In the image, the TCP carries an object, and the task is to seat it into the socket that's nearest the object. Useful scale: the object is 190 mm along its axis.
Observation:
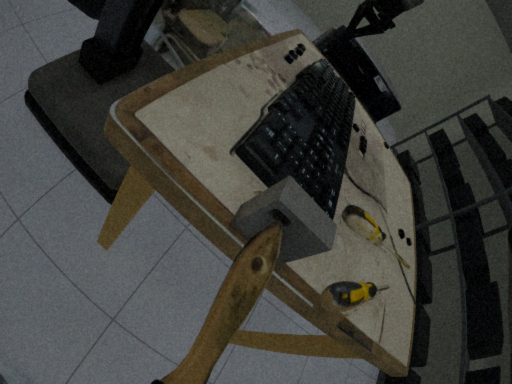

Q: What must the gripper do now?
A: Swing the object's back end 3° right and 3° closer to the camera, pivoting on its leading end. Move the object 10.2 mm farther from the camera. Then slide it straight in.
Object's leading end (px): (278, 221)
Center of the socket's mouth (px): (280, 217)
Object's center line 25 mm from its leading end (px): (261, 254)
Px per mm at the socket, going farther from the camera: 0.9
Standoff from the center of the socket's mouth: 11.7 mm
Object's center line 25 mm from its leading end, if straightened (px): (263, 254)
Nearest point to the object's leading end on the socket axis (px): (274, 230)
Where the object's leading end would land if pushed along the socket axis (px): (283, 208)
